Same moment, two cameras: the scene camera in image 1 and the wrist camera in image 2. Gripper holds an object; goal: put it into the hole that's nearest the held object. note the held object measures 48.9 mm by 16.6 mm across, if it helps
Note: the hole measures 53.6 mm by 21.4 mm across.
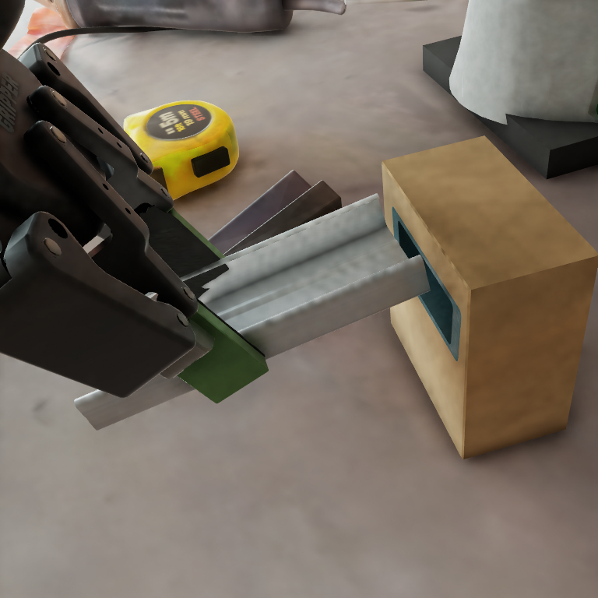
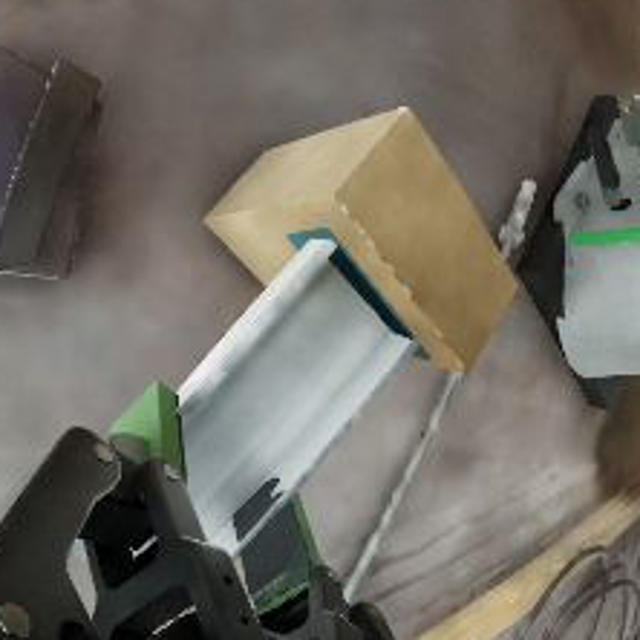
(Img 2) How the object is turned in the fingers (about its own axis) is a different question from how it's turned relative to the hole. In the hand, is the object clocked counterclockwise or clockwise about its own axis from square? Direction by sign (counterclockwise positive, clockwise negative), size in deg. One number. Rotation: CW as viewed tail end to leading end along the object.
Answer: +3
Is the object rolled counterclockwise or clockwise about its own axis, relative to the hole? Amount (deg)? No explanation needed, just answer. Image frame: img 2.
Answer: 3° counterclockwise
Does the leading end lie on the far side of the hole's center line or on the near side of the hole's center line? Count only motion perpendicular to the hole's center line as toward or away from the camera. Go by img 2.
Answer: near side
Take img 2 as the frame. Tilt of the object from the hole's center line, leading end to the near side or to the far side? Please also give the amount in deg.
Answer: 9° to the near side
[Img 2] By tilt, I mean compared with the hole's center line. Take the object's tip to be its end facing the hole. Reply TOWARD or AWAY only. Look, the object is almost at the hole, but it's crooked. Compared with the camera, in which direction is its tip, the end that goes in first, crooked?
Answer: TOWARD
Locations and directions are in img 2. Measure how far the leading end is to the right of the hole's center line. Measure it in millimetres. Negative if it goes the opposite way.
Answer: 0
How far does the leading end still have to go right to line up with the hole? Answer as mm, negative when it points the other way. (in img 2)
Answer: 0
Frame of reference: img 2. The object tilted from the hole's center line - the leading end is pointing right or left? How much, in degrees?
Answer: 5° right
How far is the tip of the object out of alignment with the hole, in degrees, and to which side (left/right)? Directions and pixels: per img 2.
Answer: 5 degrees, right
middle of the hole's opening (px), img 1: [423, 280]
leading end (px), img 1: [402, 240]
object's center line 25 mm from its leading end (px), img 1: [340, 266]
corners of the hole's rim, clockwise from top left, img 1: [397, 219], [452, 304], [451, 348], [399, 261]
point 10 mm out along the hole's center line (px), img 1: [398, 287]
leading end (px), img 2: [366, 291]
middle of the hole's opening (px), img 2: [360, 297]
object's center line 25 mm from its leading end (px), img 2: [315, 350]
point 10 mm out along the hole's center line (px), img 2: [345, 319]
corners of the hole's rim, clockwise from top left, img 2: [297, 245], [335, 243], [419, 348], [380, 342]
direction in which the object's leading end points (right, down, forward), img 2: [0.65, -0.76, 0.07]
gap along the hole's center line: 4 mm
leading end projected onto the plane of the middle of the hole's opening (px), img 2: [373, 281]
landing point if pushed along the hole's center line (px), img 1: [414, 237]
